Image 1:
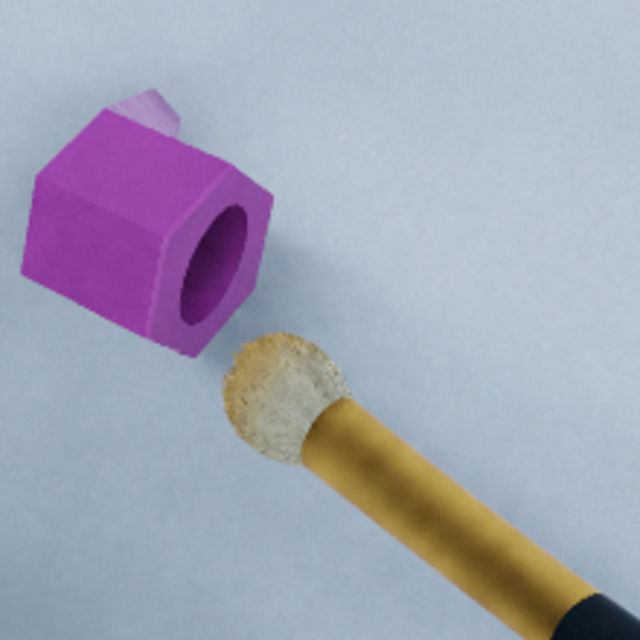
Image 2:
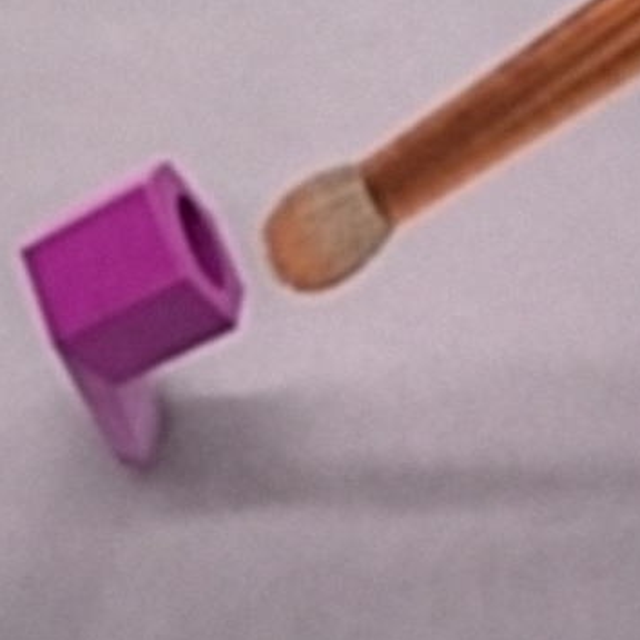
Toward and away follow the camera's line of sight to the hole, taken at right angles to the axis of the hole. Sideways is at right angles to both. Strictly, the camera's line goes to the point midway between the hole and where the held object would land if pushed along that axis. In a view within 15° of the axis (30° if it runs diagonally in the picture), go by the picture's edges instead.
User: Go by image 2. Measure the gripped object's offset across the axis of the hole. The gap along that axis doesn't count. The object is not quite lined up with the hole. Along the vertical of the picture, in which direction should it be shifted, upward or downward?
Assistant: Upward
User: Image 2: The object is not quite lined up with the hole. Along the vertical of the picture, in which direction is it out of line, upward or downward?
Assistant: Downward
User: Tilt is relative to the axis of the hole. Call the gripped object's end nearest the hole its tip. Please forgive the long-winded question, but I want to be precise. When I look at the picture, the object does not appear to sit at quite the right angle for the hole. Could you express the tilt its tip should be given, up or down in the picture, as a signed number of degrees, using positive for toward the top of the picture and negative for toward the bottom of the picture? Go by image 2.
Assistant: +7°
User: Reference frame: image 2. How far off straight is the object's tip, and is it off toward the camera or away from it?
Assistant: 21°, away from the camera
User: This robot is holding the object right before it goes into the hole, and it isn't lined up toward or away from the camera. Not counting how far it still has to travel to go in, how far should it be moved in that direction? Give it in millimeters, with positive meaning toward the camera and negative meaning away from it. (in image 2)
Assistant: -5 mm
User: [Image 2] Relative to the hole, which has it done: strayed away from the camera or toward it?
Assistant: toward
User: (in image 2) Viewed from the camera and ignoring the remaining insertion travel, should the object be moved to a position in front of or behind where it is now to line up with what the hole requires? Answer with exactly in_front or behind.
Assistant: behind
